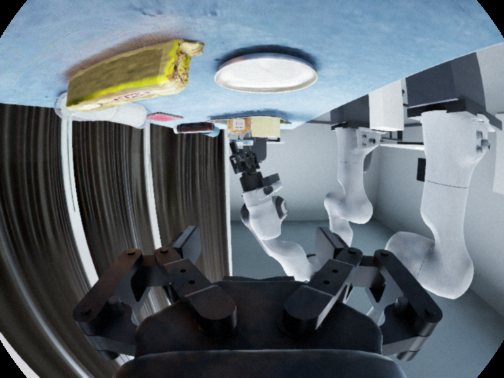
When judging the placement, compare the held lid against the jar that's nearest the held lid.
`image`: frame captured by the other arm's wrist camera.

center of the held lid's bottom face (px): (240, 140)
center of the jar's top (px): (239, 137)
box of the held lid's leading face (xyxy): [227, 140, 253, 141]
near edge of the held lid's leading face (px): (240, 140)
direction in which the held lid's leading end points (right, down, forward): [-0.02, -0.98, -0.18]
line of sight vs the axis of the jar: 87°
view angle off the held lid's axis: 87°
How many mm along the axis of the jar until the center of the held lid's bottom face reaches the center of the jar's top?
Unclear at this size: about 2 to 73 mm. A closer look would help.
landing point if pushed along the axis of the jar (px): (240, 136)
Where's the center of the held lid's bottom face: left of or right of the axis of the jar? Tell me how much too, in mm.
Can't tell exactly from this view: somewhere between 7.0 mm left and 8.0 mm right. A closer look or another angle would help.
